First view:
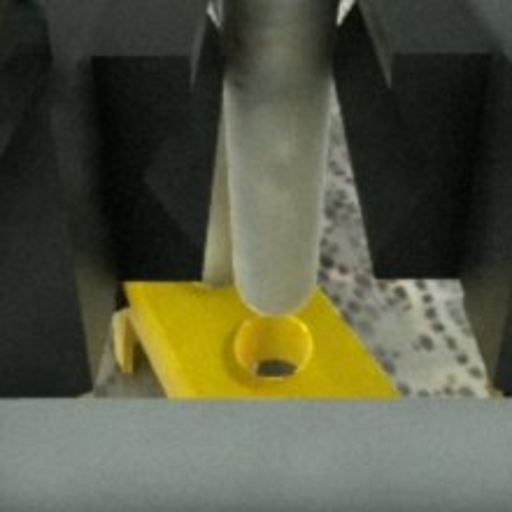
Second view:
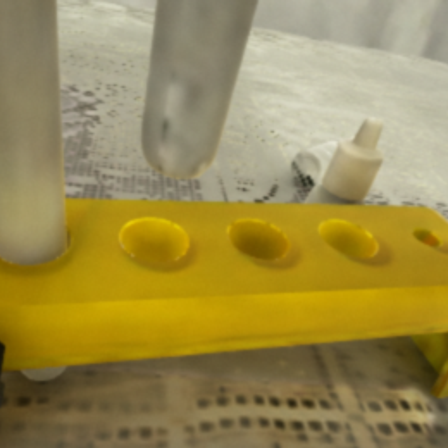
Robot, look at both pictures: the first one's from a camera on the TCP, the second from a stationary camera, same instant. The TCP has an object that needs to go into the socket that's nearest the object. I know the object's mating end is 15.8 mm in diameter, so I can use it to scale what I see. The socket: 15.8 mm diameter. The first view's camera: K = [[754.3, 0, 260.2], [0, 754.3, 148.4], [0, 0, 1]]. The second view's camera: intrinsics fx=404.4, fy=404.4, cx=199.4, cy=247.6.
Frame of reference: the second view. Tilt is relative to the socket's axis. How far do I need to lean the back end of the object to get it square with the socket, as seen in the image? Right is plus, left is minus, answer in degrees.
-2°
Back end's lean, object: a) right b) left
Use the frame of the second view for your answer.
a
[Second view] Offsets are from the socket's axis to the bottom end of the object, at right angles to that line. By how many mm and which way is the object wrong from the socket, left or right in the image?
2.1 mm right
